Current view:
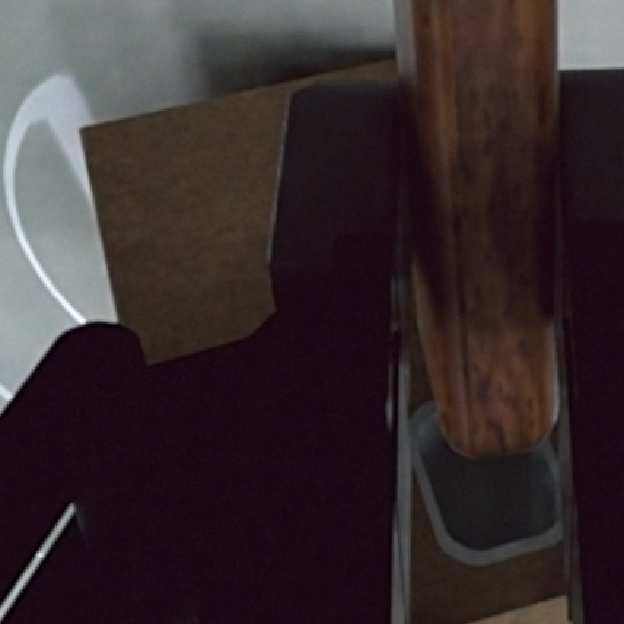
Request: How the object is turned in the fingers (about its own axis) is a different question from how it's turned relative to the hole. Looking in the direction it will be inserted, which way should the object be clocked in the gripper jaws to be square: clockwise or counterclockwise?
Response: Clockwise
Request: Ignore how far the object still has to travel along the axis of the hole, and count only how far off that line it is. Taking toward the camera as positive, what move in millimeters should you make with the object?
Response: -2 mm
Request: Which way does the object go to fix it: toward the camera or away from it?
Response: Away from the camera, 2 mm.
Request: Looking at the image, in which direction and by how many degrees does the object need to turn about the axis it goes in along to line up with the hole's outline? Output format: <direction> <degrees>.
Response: counterclockwise 5
